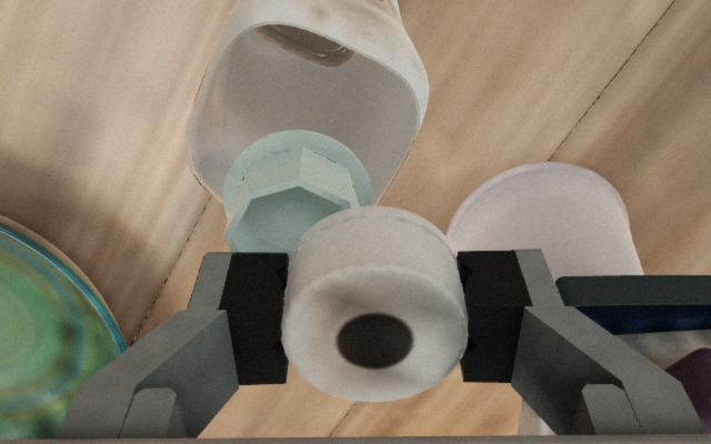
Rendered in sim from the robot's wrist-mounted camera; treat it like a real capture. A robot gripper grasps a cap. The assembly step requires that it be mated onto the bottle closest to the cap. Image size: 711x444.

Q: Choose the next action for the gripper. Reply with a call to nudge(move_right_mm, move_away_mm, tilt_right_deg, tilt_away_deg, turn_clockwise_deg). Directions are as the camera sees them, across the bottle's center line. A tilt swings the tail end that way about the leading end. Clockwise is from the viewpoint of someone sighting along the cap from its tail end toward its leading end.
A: nudge(-14.6, -5.0, 2, -4, 0)
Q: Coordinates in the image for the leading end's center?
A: (372, 275)
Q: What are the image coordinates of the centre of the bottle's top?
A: (294, 240)
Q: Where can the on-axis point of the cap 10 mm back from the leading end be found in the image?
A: (373, 311)
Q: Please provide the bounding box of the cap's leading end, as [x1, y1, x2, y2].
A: [288, 204, 457, 335]
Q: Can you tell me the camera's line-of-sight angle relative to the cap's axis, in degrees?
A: 39°
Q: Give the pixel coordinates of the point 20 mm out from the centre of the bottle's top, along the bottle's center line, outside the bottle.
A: (288, 306)
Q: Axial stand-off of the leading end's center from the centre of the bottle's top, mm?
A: 4.4 mm
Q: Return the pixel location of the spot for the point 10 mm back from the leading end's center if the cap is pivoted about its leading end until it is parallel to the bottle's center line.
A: (375, 308)
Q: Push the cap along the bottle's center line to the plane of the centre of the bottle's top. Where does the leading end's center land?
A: (371, 261)
